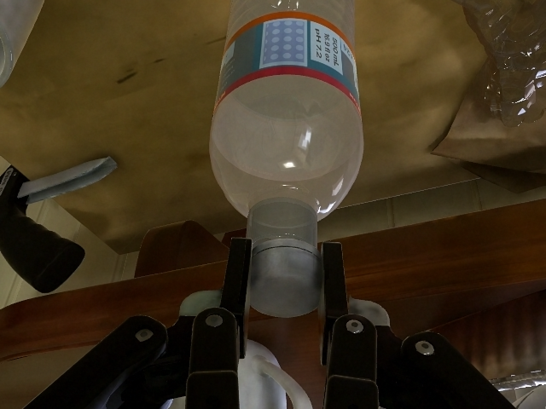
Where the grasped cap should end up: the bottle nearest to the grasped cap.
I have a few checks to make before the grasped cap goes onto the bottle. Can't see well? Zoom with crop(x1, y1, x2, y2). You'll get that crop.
crop(170, 170, 340, 340)
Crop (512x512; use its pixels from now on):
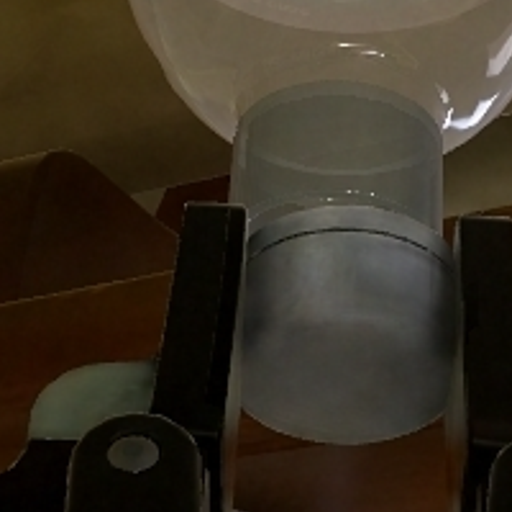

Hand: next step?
Tilt the grasped cap's rear end 6 deg further from the camera, pivoting on its leading end. Move the grasped cap 2 mm to the left and 3 mm further from the camera. Then push it straight on.
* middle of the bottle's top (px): x=333, y=252
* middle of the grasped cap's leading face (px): x=346, y=275
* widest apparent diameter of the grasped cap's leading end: 229 px
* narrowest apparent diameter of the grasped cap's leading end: 138 px

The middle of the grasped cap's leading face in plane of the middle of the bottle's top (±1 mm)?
no
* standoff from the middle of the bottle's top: 5 mm
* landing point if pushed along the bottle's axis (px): x=347, y=241
